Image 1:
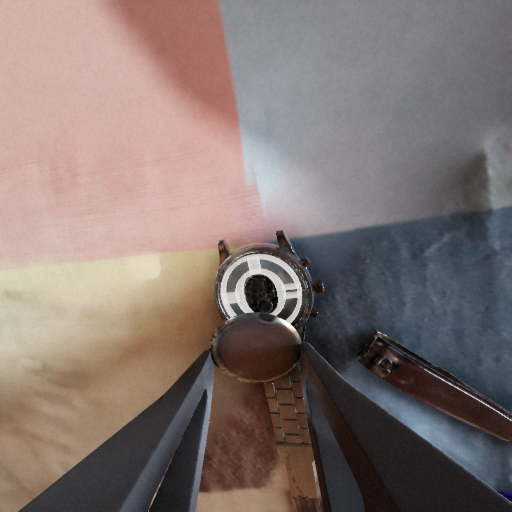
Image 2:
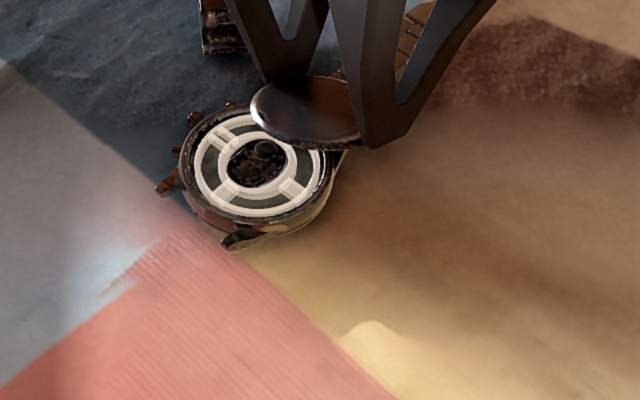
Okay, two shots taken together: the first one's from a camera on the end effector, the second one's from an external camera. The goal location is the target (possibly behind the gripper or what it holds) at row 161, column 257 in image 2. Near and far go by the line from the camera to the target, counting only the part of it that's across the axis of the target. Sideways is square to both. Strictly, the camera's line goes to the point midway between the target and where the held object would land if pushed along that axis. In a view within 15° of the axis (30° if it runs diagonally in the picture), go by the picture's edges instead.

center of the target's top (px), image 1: [259, 295]
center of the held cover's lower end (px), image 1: [255, 348]
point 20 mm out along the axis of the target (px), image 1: [248, 316]
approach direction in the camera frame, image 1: [0.21, -0.22, 0.95]
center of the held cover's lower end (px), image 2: [318, 114]
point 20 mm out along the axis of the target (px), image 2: [257, 115]
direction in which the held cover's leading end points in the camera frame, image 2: [-0.10, 0.78, 0.61]
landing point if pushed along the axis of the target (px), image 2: [316, 128]
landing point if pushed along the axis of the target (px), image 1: [258, 340]

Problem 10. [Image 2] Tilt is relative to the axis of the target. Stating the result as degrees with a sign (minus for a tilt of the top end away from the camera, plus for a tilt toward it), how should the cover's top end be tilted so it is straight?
+17°

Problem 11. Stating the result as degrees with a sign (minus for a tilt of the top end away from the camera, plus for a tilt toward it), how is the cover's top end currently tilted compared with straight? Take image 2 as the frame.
-17°

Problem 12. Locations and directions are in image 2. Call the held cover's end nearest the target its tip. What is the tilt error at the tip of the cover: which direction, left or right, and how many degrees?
Left, 2°

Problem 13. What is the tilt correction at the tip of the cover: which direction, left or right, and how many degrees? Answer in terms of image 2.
Right, 2°

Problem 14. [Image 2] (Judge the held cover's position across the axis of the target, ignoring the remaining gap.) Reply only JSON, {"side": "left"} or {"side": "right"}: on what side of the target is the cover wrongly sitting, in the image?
{"side": "right"}

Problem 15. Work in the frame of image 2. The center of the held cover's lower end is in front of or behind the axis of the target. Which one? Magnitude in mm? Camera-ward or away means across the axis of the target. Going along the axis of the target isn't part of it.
13 mm behind

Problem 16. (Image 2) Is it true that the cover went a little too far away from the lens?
Yes
